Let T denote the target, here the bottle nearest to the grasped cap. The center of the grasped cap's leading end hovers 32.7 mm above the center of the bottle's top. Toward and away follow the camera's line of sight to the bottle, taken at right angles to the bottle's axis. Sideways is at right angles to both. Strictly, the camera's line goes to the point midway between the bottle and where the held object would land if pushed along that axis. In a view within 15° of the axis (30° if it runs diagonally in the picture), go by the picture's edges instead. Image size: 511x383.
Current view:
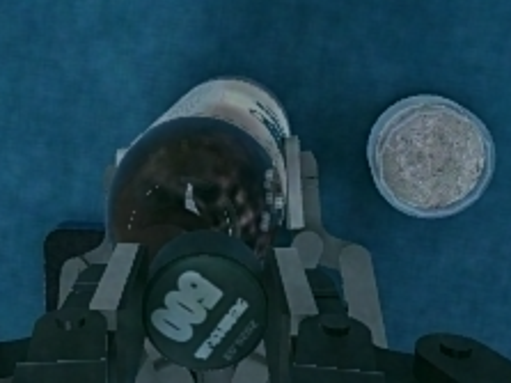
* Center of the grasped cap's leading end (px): (206, 285)
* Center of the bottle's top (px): (165, 263)

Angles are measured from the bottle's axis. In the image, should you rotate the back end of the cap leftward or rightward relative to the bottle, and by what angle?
Leftward, 6°

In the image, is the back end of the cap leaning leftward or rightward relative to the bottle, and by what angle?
Rightward, 6°
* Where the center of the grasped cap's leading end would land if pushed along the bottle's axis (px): (221, 238)
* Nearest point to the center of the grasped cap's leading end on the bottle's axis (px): (139, 314)
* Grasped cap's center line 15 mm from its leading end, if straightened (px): (196, 313)

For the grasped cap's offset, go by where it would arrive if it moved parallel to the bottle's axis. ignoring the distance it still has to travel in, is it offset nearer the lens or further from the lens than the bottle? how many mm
nearer the lens, 14 mm
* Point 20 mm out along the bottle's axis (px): (151, 292)
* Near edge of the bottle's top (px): (181, 227)
